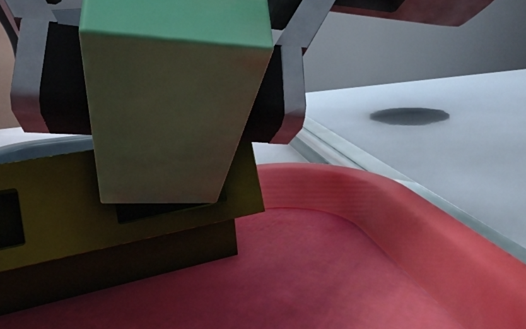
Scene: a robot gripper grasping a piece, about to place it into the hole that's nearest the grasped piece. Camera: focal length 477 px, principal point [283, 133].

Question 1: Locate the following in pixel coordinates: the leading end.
[161, 180]
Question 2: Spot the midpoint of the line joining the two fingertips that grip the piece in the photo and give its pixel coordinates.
[167, 135]
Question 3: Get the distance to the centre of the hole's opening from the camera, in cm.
13.6 cm
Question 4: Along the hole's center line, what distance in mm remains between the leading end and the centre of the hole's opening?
Hard to tell from nearly end-on: about 3 to 18 mm. A side view would help.
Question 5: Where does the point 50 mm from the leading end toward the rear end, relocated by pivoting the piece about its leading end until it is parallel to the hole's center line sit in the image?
[193, 163]
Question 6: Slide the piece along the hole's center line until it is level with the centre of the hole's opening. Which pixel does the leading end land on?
[158, 181]
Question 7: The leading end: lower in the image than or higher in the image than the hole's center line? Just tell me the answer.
Higher
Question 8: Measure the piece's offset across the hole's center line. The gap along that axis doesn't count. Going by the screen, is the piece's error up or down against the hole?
The error is up on the screen.
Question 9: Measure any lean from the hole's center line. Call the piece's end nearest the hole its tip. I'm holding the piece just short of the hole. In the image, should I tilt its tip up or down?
Up
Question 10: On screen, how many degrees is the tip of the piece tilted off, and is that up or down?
22°, down
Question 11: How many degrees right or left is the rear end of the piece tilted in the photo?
4° left.
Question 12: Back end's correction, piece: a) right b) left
a
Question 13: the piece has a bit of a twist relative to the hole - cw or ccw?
cw
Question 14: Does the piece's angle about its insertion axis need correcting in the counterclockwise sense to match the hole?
Yes.
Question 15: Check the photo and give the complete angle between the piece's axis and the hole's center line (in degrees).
23°
